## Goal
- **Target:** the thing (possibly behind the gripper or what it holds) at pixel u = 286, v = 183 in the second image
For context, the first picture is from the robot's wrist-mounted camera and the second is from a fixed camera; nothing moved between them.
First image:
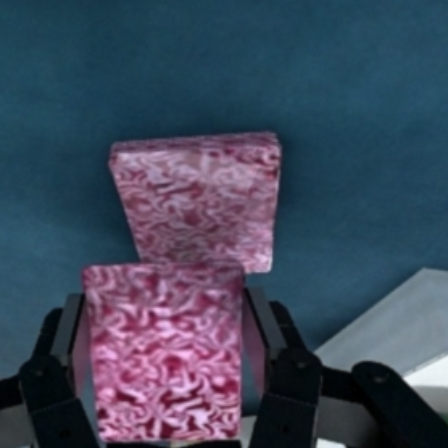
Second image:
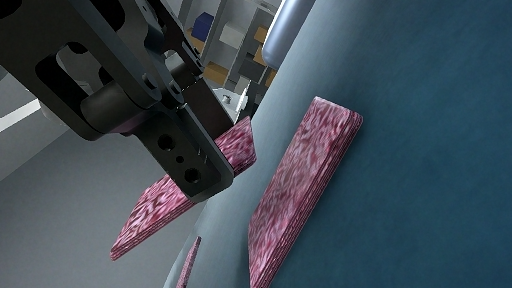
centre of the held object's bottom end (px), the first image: (167, 355)
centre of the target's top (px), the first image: (201, 223)
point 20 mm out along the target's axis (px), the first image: (202, 268)
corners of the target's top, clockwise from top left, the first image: (106, 153), (284, 143), (271, 274), (144, 276)
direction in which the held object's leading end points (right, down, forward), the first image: [0.01, -0.39, 0.92]
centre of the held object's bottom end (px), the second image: (188, 184)
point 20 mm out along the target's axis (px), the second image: (249, 166)
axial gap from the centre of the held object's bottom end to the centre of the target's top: 43.2 mm
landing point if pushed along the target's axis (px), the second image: (260, 213)
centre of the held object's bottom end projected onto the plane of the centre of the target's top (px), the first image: (170, 258)

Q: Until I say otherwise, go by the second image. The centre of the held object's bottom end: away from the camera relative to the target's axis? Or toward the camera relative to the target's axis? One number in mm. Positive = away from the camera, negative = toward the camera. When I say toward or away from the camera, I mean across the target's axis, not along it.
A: 24.4

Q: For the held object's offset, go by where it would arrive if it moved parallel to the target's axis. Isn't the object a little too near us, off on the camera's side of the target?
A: No

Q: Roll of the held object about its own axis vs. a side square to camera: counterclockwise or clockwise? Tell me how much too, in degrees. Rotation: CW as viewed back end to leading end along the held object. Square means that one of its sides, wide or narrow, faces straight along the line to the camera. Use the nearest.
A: clockwise, 25°

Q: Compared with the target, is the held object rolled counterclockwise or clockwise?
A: clockwise

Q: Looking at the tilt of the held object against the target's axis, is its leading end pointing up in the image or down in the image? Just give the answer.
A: down

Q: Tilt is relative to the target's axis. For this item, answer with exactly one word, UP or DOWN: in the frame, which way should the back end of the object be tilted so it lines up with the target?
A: DOWN

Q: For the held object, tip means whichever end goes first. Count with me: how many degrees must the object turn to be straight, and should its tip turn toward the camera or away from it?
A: 17 degrees, toward the camera.

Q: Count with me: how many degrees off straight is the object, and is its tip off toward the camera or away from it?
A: 17 degrees, away from the camera.

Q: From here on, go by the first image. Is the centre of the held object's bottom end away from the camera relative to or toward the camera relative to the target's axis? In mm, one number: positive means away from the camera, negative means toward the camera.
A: 28.8

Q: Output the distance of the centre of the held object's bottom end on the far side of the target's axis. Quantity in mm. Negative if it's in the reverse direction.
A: 28.8
